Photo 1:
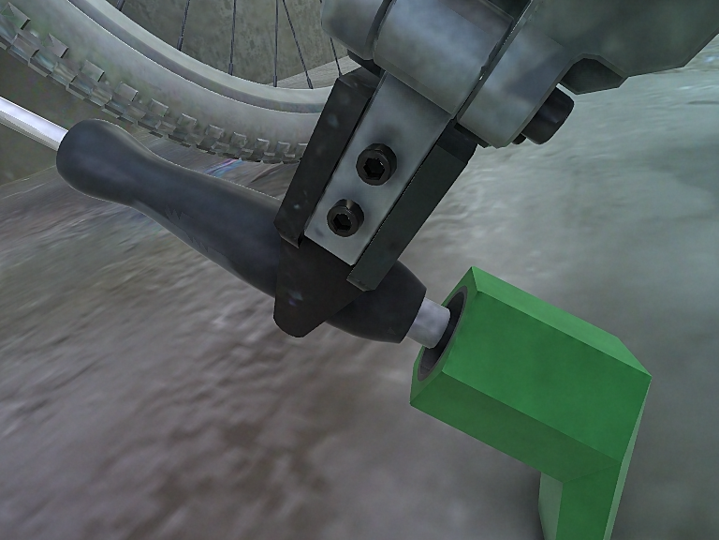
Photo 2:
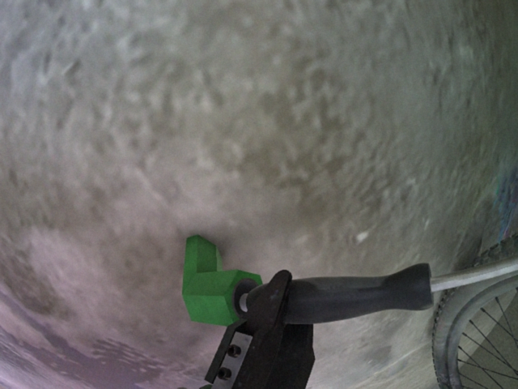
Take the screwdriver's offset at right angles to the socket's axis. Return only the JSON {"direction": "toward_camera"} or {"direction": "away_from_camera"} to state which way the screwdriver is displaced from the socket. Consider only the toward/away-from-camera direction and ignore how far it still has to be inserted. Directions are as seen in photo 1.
{"direction": "toward_camera"}
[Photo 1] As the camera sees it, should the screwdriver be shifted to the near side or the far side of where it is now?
the far side
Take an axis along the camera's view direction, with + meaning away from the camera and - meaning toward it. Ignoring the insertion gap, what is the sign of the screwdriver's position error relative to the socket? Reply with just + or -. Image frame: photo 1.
-
